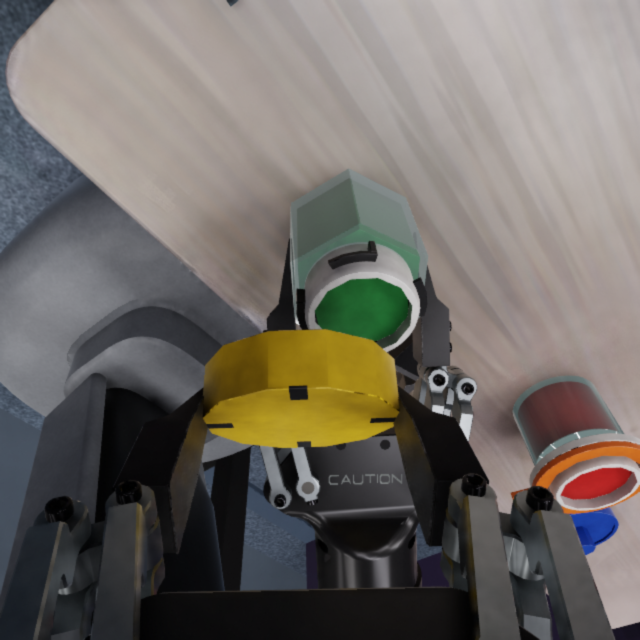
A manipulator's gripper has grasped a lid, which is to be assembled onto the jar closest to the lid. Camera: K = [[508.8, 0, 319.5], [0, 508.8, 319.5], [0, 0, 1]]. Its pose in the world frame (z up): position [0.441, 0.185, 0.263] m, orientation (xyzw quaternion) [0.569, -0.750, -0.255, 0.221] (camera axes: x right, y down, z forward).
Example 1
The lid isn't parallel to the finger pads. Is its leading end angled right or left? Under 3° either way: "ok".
ok
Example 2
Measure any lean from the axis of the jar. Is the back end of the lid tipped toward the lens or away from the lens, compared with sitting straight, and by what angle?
Away from the lens, 22°
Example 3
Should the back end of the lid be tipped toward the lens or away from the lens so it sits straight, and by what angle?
Toward the lens, 22°
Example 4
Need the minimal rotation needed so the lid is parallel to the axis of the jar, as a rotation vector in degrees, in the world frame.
[6, 21, 0]
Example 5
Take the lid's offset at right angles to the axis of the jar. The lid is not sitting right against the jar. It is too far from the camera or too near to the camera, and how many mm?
Too near to the camera, by 7 mm.
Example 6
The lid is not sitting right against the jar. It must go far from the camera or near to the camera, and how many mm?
Far from the camera, by 7 mm.
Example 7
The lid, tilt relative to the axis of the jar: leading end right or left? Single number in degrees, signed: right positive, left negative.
2
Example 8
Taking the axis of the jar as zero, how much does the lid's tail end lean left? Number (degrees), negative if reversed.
2
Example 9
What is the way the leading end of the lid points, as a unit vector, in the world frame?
[0.36, -0.10, -0.93]
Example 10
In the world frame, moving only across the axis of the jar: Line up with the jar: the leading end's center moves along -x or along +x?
-x
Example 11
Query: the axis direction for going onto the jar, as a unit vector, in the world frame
[0.00, 0.00, -1.00]
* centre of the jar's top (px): (363, 318)
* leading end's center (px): (300, 371)
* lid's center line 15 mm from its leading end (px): (301, 414)
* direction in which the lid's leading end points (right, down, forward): [-0.04, -0.88, 0.48]
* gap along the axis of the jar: 33 mm
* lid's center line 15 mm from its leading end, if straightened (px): (301, 404)
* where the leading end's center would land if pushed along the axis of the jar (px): (299, 310)
